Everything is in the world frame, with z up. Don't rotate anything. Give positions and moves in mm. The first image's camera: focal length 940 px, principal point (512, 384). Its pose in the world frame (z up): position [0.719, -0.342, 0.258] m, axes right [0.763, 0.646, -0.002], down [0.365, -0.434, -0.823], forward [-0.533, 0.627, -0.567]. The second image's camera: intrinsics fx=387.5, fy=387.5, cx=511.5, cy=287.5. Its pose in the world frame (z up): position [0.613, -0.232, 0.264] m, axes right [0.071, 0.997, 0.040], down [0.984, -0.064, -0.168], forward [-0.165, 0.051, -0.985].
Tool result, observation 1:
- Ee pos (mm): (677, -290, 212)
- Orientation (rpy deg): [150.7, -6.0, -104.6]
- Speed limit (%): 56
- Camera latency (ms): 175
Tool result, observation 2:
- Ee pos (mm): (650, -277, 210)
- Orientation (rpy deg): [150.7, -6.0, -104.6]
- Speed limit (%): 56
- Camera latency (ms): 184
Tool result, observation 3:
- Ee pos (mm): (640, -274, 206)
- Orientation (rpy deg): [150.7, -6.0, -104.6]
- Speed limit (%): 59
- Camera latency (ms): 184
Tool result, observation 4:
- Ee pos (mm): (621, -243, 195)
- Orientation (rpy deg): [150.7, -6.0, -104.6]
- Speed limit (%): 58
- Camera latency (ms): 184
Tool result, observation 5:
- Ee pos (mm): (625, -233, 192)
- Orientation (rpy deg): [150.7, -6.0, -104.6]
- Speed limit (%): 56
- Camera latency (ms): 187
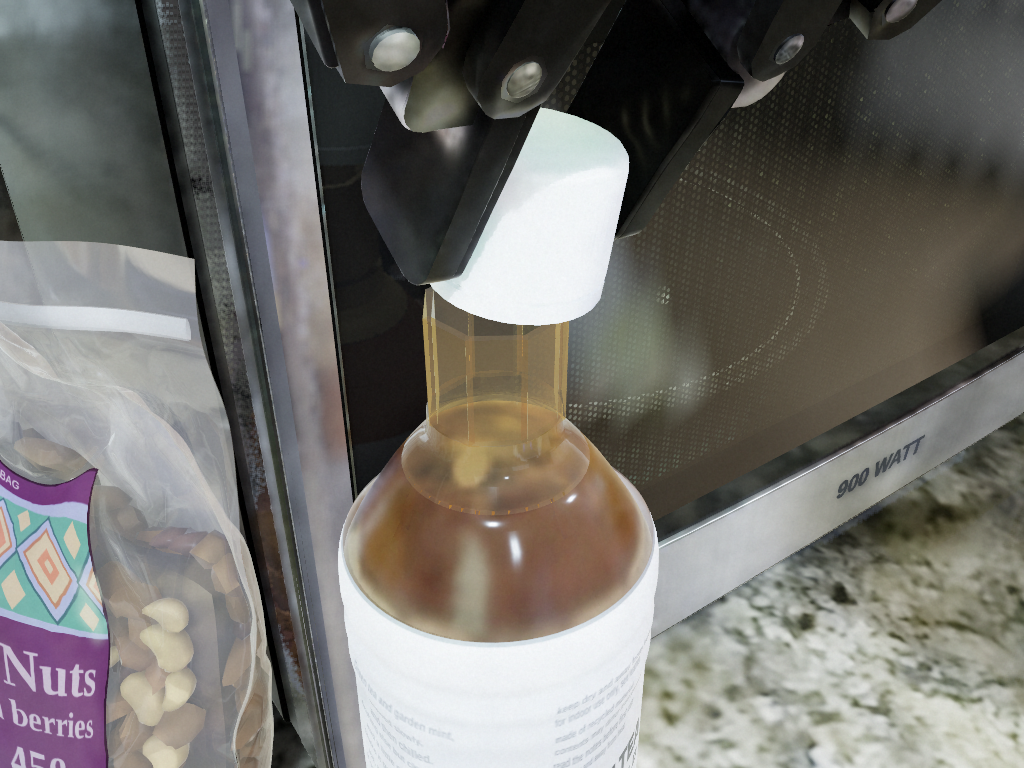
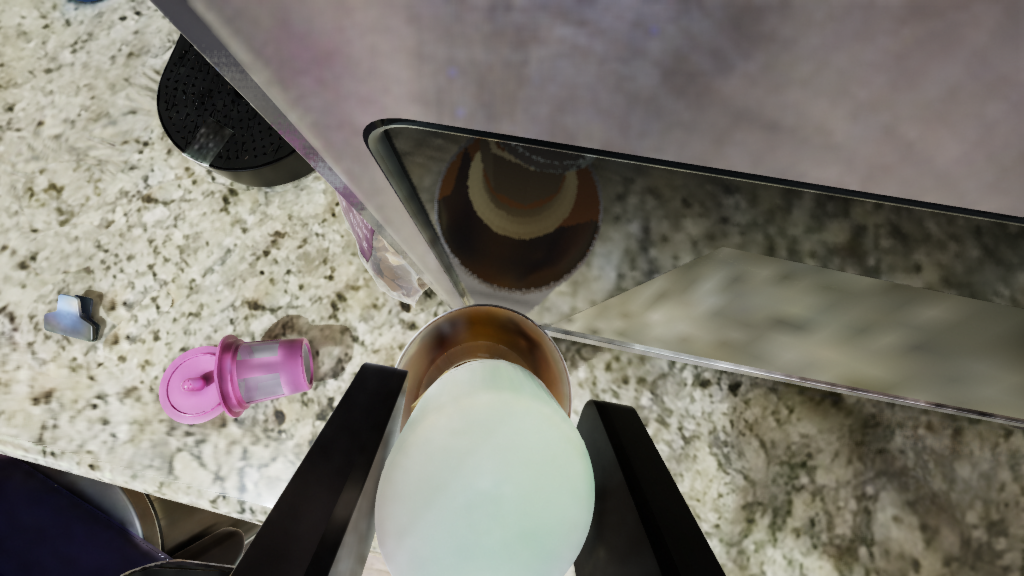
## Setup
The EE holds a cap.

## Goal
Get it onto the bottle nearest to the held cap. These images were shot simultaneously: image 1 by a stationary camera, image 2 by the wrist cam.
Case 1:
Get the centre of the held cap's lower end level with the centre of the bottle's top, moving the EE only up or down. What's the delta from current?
(0, 0, -4)
